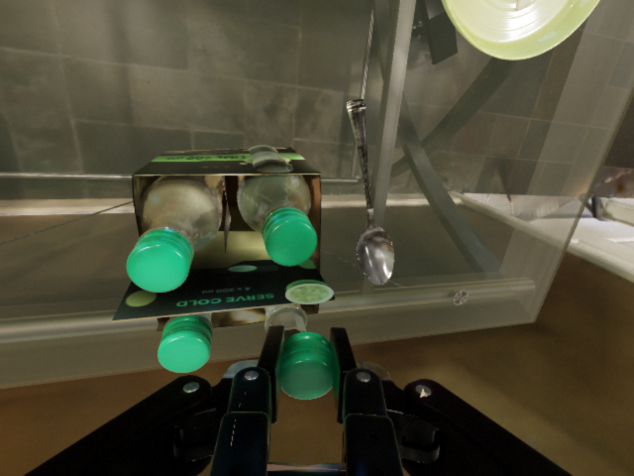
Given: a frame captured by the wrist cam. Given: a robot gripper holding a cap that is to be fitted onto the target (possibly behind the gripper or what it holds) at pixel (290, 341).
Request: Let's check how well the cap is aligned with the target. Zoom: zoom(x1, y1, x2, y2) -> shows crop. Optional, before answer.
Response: zoom(220, 260, 370, 410)
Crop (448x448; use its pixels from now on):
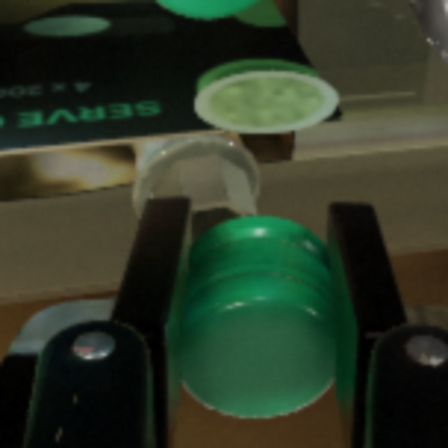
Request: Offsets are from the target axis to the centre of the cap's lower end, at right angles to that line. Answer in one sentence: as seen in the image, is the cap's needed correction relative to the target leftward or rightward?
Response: Its needed correction is leftward.
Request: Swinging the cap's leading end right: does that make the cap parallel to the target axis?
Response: No
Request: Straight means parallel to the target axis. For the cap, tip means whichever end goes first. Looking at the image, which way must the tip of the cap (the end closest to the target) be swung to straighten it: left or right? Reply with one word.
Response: left
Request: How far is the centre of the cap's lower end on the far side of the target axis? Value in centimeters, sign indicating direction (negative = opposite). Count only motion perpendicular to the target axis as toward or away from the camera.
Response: -1.2
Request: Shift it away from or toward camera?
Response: Away
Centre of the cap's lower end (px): (257, 274)
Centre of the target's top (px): (209, 243)
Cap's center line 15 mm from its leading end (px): (257, 351)
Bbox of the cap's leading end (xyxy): [179, 212, 335, 332]
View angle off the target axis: 43 degrees
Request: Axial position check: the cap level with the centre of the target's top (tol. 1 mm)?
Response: No
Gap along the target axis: 2.2 cm
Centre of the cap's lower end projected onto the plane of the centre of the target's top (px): (232, 185)
